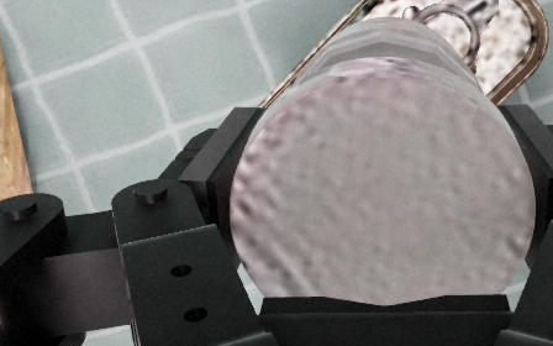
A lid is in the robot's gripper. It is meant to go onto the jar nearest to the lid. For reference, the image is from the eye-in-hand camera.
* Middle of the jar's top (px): [385, 141]
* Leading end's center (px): [382, 192]
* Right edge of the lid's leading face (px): [523, 199]
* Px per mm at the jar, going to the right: 4.4
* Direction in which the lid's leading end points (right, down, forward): [-0.01, -0.34, 0.94]
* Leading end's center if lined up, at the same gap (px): [382, 181]
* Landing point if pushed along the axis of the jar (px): [385, 150]
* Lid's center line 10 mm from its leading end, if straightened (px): [381, 211]
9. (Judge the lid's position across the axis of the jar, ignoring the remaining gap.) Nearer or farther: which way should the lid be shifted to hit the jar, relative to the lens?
Nearer
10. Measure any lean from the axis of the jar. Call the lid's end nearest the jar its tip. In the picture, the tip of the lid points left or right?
left
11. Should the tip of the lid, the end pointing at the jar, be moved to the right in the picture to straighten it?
Yes
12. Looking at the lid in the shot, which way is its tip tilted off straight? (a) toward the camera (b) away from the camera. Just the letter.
a
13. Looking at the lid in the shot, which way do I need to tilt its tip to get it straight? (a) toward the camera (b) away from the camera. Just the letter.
b
